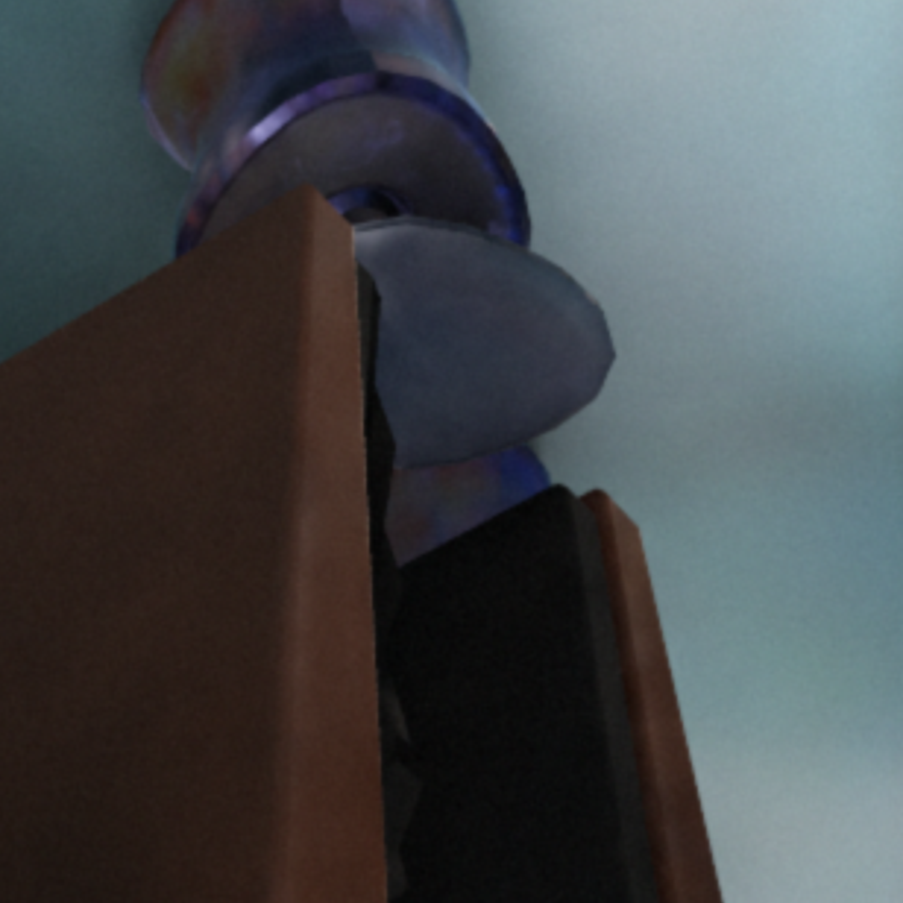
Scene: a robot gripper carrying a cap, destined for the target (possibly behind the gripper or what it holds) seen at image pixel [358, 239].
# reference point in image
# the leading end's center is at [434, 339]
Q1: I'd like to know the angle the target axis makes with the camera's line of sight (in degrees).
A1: 41°

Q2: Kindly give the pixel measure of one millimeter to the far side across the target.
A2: 12.4

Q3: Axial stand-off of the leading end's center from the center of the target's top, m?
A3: 0.0098 m

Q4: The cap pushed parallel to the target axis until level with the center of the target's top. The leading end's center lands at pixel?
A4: [402, 231]

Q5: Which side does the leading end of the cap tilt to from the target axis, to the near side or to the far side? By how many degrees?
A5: near side, 2°

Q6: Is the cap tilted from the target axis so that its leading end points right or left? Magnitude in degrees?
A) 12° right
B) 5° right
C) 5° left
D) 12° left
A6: A
